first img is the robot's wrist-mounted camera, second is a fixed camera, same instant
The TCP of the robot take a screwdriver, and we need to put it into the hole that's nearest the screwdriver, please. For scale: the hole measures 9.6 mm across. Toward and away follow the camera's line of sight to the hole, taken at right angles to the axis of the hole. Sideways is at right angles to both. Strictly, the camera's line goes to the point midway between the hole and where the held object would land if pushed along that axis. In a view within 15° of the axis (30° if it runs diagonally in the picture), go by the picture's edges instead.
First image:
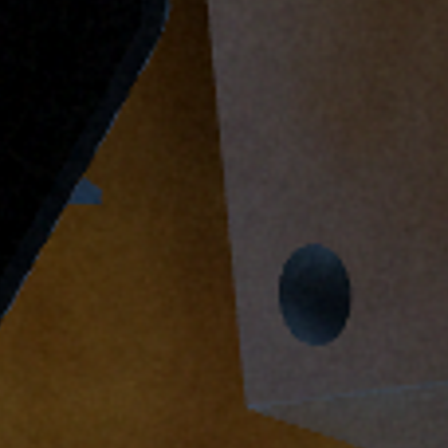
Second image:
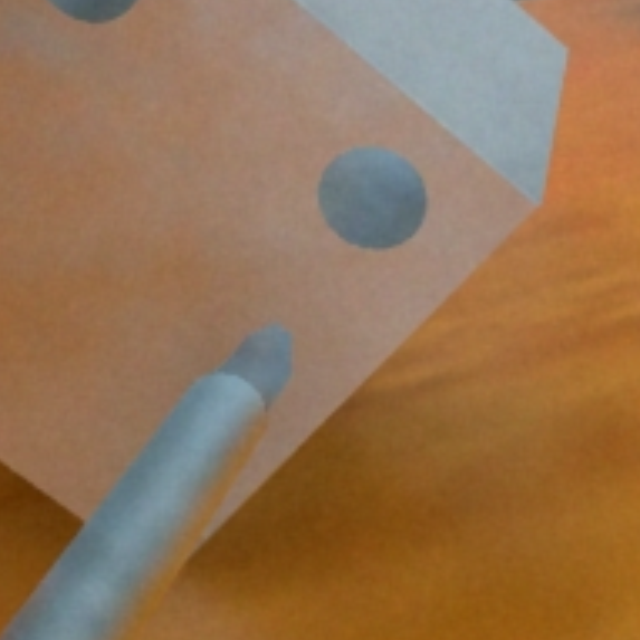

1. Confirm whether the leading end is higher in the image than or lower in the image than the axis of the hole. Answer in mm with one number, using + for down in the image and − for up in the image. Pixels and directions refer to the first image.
-2
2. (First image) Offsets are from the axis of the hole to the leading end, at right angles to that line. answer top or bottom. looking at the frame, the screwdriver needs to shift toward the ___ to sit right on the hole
bottom
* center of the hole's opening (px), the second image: (372, 199)
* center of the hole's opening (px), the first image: (314, 294)
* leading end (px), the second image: (280, 332)
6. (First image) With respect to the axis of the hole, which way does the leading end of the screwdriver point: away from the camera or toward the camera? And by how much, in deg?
away, 5.9°
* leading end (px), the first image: (97, 198)
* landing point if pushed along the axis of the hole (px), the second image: (345, 191)
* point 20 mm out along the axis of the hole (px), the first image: (134, 230)
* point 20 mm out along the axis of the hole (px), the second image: (327, 306)
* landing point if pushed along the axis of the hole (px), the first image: (329, 280)
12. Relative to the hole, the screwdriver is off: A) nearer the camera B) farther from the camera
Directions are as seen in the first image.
A
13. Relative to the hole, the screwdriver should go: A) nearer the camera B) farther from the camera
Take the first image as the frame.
B
